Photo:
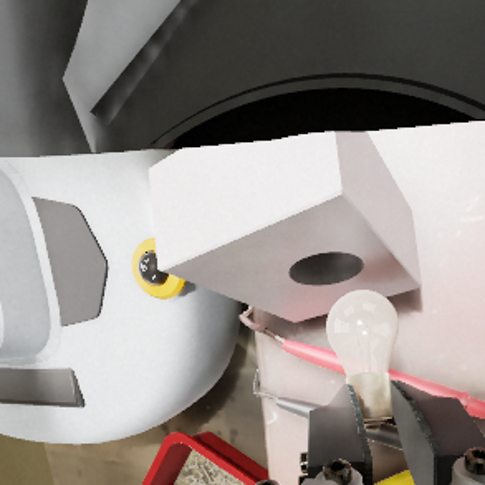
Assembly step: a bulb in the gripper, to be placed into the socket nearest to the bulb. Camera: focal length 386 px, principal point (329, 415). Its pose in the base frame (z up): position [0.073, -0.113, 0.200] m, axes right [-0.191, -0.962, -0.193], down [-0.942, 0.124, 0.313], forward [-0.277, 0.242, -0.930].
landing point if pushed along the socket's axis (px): (356, 271)

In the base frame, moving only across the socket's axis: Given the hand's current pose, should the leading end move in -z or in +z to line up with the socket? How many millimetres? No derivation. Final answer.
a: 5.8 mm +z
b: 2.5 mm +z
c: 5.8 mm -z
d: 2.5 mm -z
a

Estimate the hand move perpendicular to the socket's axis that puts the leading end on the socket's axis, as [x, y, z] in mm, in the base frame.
[2.1, 9.2, 5.8]
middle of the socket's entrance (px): (326, 270)
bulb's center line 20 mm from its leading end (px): (364, 348)
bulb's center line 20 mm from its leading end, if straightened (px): (365, 348)

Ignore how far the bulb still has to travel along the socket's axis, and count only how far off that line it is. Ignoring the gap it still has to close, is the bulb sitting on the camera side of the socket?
No

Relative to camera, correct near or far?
Near

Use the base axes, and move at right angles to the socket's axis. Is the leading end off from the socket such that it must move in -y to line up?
no
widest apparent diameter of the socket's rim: 76 px
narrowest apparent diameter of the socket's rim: 32 px

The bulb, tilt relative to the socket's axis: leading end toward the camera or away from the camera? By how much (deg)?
0°
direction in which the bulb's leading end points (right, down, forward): [-0.10, -0.99, 0.04]
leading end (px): (358, 292)

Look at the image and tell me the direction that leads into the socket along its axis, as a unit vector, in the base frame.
[0.94, 0.00, -0.34]
